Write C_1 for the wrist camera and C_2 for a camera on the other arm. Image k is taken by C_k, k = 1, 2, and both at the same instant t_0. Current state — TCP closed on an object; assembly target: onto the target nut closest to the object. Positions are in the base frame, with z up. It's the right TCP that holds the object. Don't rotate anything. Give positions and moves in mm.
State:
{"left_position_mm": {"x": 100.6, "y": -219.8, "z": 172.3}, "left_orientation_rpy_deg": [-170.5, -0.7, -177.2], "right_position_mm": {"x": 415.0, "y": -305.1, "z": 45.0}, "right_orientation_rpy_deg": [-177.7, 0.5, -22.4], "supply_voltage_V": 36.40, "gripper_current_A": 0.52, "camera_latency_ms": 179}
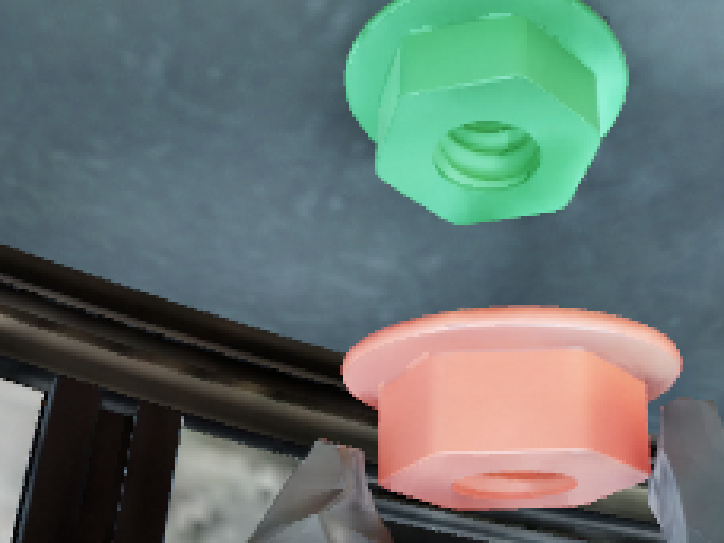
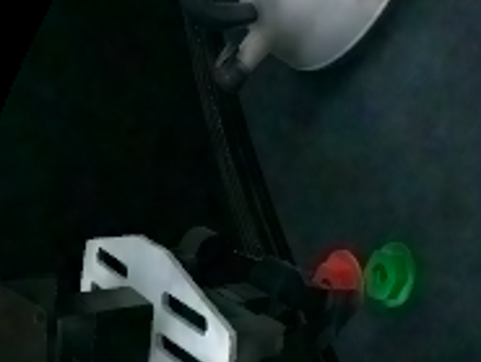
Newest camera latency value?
179 ms

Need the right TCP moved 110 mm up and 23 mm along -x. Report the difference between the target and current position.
{"x": -23.0, "y": 0.0, "z": 110.0}
